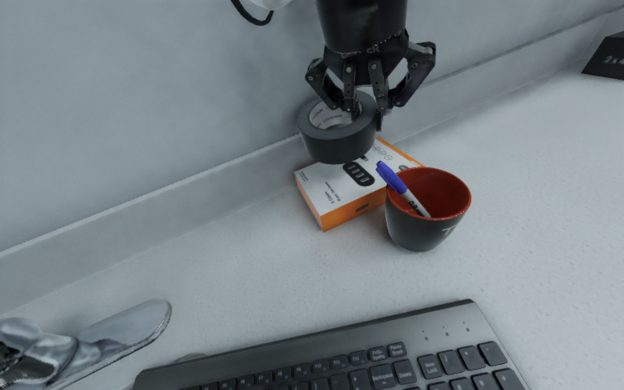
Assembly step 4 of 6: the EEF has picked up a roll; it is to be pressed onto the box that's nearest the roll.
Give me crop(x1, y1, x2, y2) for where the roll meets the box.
crop(180, 10, 450, 280)
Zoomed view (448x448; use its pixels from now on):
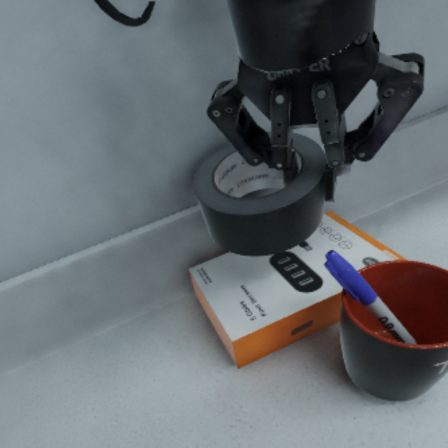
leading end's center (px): [263, 213]
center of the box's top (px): [289, 265]
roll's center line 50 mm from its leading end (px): [256, 169]
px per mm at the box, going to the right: 1.0
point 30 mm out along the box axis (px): [287, 241]
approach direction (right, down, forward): [0.19, 0.69, 0.70]
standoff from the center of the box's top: 0.0537 m
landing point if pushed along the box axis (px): [267, 255]
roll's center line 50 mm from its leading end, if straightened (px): [258, 163]
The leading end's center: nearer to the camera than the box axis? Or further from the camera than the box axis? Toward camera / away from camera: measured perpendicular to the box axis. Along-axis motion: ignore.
further
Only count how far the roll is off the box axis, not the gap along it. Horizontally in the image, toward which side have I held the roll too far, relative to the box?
The left.
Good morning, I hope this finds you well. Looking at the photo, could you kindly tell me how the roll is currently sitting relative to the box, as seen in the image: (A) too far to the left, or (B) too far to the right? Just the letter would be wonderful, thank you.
A
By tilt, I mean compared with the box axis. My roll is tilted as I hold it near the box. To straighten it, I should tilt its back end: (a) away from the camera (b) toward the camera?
a
